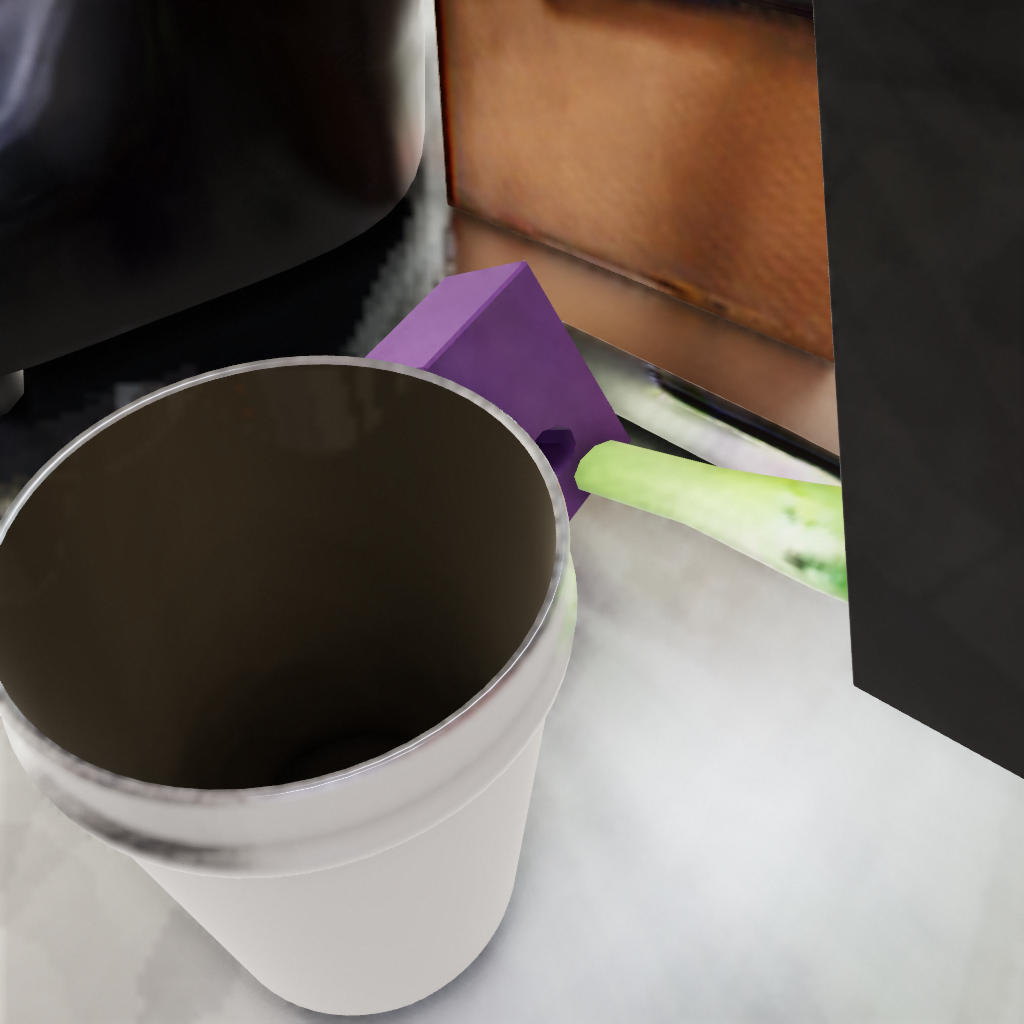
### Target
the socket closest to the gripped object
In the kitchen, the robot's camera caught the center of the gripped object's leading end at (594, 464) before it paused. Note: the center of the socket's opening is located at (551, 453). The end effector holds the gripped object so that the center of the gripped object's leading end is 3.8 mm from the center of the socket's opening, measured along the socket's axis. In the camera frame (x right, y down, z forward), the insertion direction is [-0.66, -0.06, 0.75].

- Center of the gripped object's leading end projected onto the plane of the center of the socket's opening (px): (578, 463)
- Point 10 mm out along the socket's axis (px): (593, 454)
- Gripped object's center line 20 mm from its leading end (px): (673, 487)
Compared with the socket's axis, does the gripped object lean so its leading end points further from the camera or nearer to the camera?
Further
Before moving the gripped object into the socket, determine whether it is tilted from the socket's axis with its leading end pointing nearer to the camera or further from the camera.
Further
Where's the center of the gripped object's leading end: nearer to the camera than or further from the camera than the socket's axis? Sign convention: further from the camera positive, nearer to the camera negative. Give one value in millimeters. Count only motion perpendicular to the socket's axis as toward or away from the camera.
6.6
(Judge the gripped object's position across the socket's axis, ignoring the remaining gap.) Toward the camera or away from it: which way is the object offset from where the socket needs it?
Away
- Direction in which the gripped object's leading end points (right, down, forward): [-0.55, -0.22, 0.80]
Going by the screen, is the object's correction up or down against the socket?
The correction is up on the screen.
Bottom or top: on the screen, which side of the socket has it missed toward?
bottom
